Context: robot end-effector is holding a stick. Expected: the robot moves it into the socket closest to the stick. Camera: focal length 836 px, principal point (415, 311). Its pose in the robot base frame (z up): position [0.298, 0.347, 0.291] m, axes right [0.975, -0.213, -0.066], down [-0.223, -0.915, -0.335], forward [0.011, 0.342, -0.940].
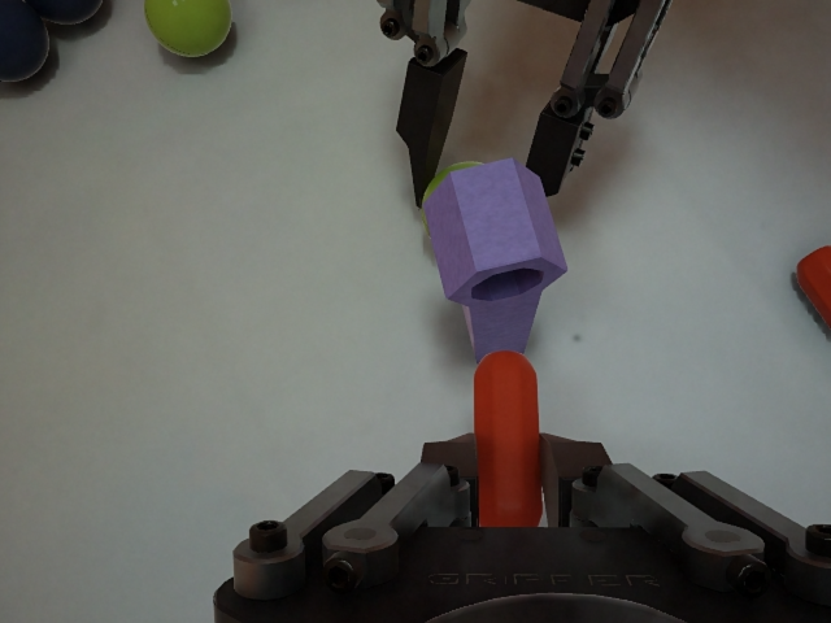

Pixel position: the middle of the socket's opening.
(507, 285)

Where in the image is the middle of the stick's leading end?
(504, 358)

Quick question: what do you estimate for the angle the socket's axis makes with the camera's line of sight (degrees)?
70

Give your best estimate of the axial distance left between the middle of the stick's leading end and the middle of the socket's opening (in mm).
16.7

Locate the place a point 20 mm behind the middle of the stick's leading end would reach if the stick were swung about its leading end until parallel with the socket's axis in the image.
(522, 425)

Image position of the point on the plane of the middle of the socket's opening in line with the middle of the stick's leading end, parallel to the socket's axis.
(490, 305)

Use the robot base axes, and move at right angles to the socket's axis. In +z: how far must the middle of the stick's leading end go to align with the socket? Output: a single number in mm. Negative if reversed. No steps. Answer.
+13.4

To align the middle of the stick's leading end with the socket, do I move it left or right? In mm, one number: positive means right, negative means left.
+6.2

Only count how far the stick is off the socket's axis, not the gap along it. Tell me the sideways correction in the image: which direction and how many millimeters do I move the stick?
Right, 6.2 mm

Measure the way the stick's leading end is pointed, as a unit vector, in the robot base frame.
[0.23, 0.97, -0.11]

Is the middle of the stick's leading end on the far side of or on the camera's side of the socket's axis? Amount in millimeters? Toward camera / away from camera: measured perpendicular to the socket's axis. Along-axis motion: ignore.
12.8 mm to the far side

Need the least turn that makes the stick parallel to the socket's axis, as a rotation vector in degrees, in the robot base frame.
[7, 0, 13]

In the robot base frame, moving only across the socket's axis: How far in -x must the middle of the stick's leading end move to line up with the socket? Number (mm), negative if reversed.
-4.6

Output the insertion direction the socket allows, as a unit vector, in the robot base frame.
[0.00, 1.00, 0.00]

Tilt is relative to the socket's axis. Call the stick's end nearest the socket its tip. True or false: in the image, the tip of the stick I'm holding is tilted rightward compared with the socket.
True

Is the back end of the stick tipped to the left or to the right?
left

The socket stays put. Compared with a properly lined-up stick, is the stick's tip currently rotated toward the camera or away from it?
The tip is rotated 8° away from the camera.
